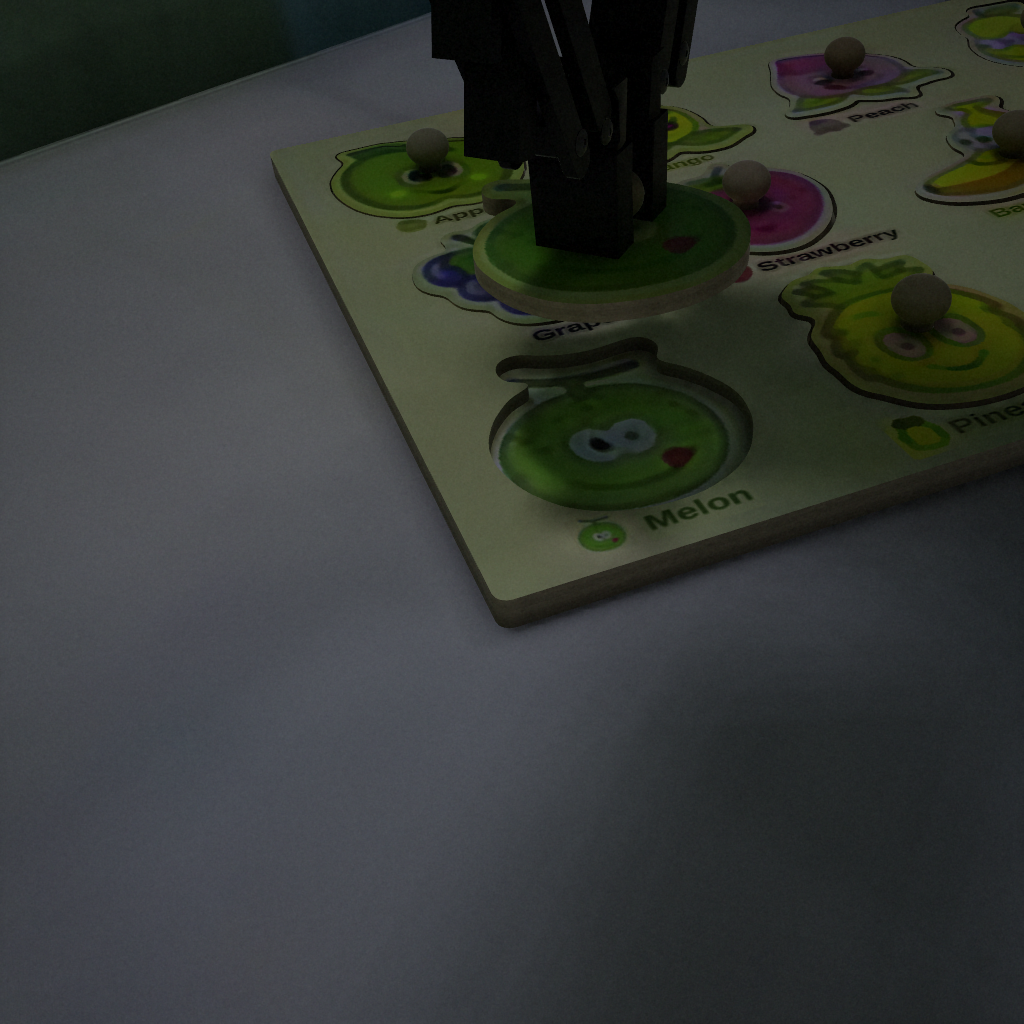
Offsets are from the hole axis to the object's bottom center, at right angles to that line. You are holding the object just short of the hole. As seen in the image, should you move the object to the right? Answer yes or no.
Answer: Yes
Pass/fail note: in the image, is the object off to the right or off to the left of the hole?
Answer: Off to the left
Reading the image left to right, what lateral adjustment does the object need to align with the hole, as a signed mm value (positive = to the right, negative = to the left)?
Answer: +0.9 mm
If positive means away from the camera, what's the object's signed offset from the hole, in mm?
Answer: +10.3 mm
